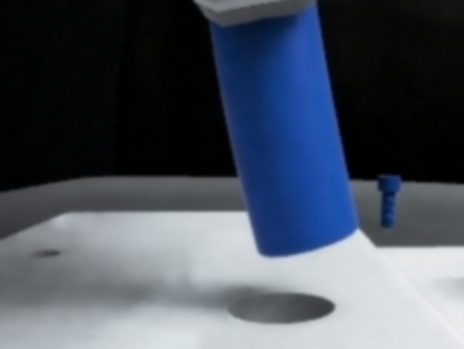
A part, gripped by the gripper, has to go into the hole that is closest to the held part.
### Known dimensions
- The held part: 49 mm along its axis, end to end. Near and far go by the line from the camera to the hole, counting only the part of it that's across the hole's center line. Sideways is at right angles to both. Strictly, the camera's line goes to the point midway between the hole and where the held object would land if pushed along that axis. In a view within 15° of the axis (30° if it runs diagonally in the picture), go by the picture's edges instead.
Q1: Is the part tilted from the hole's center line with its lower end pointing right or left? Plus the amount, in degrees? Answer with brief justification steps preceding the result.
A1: Lower end at (308, 241)
30 mm back along its center line: (267, 44)
If it were straight, that would be at (319, 40)
The difference has a component of 50.9 px left
At about 6.63 px/mm, that's 50.9 / 6.63 = 7.7 mm
Its upper end leans asin(7.7 / 30) = 15° that way, so its lower end points right
Final answer: Right, 15°
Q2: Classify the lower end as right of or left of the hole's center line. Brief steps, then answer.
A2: Lower end at (308, 241), hole at (281, 306)
Gap along the axis ≈ 10.0 mm
Pushed straight in, it lands at (309, 305)
Its miss has a component of 28.5 px right
Scale that way ≈ 6.33 px/mm
Offset = 28.5 / 6.33 = 4.5 mm
Final answer: Right
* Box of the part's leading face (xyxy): [258, 225, 359, 258]
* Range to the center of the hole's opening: 9.0 cm
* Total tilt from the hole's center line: 15°
